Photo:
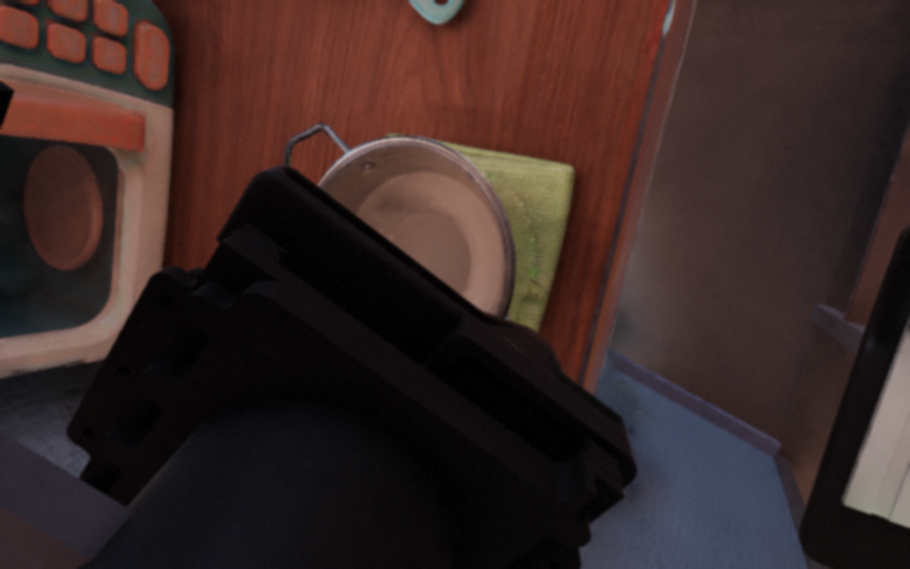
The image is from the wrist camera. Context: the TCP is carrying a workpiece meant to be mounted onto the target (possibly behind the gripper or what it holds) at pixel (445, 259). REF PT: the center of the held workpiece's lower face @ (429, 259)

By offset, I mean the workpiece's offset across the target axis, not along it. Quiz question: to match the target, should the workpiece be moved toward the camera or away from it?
Away from it

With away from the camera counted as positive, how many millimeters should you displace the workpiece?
6.8 mm
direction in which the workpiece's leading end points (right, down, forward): [0.42, -0.09, 0.90]
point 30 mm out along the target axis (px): (416, 261)
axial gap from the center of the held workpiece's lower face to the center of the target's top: 30.0 mm
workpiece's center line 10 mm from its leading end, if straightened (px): (418, 260)
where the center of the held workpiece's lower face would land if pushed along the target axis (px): (457, 256)
